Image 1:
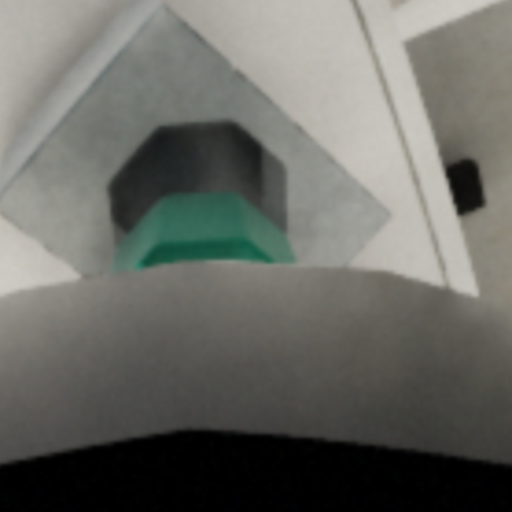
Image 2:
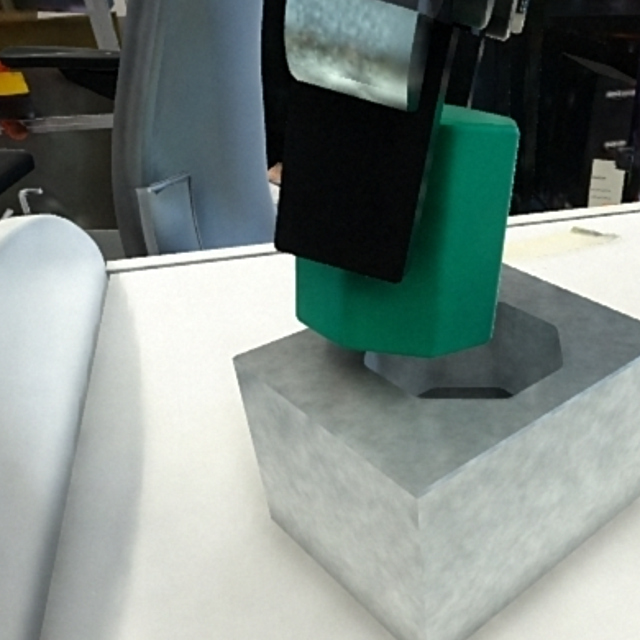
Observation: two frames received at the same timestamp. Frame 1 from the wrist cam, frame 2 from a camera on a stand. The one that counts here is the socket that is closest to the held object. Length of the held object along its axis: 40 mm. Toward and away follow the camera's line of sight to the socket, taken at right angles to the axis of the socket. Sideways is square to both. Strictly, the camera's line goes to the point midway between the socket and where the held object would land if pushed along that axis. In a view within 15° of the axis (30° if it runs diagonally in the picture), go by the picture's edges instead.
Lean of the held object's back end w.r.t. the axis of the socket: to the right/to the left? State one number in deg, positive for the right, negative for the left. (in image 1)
-5
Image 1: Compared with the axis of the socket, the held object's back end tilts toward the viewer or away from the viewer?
toward
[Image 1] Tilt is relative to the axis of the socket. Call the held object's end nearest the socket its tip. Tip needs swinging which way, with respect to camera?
Toward the camera.
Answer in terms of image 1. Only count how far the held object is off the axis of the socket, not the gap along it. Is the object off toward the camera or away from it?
away
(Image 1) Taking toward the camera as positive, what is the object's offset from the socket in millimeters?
-12.8 mm
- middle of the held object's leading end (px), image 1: (203, 276)
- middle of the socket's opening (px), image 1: (200, 210)
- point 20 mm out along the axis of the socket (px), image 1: (215, 243)
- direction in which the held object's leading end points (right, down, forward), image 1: [0.04, -0.29, 0.96]
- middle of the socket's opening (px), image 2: (464, 344)
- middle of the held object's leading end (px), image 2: (397, 319)
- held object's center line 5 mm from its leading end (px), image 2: (399, 296)
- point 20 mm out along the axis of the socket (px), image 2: (463, 254)
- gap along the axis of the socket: 5.3 mm
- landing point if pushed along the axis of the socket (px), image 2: (399, 342)
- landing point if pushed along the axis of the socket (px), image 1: (200, 267)
